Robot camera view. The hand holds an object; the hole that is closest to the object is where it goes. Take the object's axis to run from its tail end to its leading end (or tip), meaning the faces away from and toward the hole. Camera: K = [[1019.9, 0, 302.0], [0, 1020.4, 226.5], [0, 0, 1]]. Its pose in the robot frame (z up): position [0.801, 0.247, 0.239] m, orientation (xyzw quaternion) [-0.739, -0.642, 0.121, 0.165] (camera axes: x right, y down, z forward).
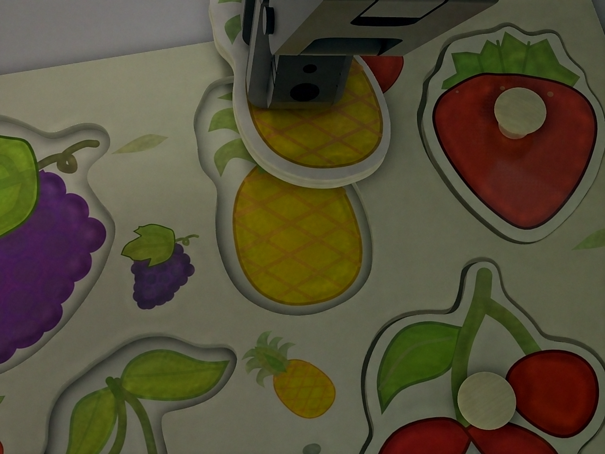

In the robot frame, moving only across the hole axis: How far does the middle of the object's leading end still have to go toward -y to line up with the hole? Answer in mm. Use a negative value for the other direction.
7.3
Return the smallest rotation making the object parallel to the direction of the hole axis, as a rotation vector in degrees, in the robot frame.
[8, 7, 0]
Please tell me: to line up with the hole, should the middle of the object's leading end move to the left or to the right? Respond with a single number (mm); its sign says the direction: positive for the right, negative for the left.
-3.3
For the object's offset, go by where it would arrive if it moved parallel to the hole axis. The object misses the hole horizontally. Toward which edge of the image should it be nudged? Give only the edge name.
left
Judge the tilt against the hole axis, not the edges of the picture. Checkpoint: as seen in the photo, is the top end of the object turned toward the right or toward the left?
right
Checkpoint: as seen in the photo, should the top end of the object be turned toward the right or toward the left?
left
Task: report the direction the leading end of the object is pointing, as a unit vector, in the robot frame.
[0.12, -0.15, -0.98]
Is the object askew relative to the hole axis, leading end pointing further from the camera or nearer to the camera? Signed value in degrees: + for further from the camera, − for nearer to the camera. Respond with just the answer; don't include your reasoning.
-8.3
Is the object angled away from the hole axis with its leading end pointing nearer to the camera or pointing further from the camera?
Nearer
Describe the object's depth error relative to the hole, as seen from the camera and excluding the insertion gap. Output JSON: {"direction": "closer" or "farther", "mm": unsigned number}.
{"direction": "farther", "mm": 22.1}
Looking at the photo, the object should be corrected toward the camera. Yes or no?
Yes
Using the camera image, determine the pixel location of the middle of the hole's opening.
(282, 185)
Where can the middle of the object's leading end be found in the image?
(301, 73)
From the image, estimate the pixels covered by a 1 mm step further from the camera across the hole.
3.6
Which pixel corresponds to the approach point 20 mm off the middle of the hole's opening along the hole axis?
(284, 147)
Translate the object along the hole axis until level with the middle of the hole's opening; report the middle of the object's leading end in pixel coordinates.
(299, 109)
